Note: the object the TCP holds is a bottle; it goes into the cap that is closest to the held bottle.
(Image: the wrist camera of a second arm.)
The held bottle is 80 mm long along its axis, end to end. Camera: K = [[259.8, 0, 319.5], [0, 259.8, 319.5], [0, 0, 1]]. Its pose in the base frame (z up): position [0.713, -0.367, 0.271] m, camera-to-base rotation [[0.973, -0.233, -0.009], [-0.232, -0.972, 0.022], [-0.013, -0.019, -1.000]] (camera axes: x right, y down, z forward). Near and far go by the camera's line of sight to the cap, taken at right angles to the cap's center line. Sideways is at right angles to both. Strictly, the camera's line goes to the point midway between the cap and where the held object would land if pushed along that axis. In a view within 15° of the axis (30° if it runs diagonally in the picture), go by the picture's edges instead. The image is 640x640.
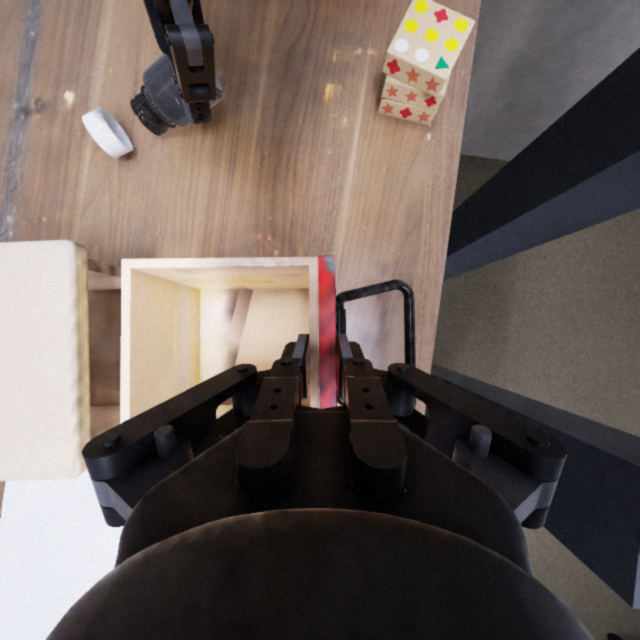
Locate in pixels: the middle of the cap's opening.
[117, 129]
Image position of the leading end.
[146, 118]
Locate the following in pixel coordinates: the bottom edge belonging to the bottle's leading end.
[161, 135]
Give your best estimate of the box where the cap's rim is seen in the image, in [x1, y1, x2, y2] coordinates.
[100, 108, 132, 148]
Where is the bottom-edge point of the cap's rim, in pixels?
[131, 148]
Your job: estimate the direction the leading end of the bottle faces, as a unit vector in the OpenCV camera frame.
[-0.89, 0.35, 0.31]
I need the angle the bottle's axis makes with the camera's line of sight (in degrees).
63.8
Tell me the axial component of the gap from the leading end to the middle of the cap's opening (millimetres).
30
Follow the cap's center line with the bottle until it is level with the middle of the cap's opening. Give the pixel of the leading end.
[120, 131]
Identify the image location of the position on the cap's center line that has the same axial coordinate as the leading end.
[144, 116]
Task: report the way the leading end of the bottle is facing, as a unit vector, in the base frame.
[-0.94, -0.12, -0.30]
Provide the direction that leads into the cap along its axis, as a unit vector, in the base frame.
[-0.98, -0.22, 0.00]
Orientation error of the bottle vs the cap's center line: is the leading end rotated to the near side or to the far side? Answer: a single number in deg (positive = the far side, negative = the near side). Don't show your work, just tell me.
15.7
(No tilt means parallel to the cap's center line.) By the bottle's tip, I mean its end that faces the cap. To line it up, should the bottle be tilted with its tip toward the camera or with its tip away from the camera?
Tilt it 15.7° with its tip toward the camera.
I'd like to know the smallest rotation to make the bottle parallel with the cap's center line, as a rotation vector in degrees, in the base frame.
[-4, 17, 5]
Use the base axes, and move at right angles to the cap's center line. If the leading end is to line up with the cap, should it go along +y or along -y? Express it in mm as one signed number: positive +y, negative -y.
-1
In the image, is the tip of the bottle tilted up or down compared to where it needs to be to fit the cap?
down
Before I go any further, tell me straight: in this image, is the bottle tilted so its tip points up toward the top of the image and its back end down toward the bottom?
No
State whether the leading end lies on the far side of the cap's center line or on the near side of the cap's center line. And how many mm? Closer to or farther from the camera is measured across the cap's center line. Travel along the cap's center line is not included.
Unclear from this view: probably between 4 mm to the near side and 11 mm to the far side. I'd look again from closer, or from another side.
